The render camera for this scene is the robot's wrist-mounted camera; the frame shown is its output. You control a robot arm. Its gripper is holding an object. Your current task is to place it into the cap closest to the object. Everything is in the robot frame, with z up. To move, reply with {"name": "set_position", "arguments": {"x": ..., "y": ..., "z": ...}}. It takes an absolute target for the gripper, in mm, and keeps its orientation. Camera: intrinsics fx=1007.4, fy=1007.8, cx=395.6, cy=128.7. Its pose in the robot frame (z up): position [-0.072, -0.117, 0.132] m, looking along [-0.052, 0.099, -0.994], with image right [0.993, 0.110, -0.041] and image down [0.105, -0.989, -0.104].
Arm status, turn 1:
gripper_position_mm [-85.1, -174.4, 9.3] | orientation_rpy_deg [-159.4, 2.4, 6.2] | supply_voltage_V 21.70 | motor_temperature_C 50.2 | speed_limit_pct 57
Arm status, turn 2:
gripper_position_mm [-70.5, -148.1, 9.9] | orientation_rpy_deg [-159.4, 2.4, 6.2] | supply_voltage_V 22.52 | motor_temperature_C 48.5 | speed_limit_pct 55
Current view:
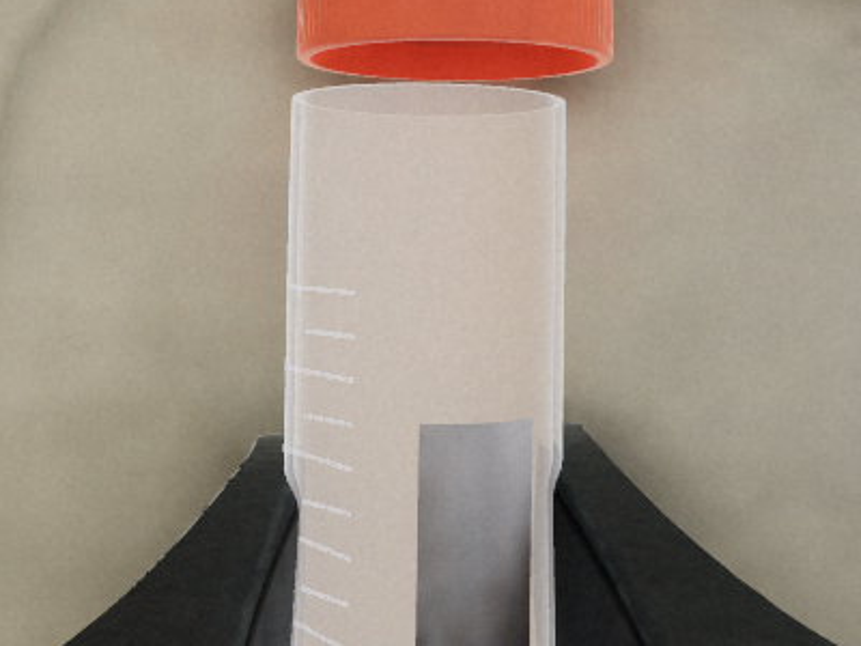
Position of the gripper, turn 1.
[-85.1, -174.4, 9.3]

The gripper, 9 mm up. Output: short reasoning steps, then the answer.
Now at [-70.5, -148.1, 9.9]
Move by [0.0, 0.0, 9.0]
x: -70.5 + 0.0 = -70.5
y: -148.1 + 0.0 = -148.1
z: 9.9 + 9.0 = 18.9
Final answer: {"name": "set_position", "arguments": {"x": -70.5, "y": -148.1, "z": 18.9}}
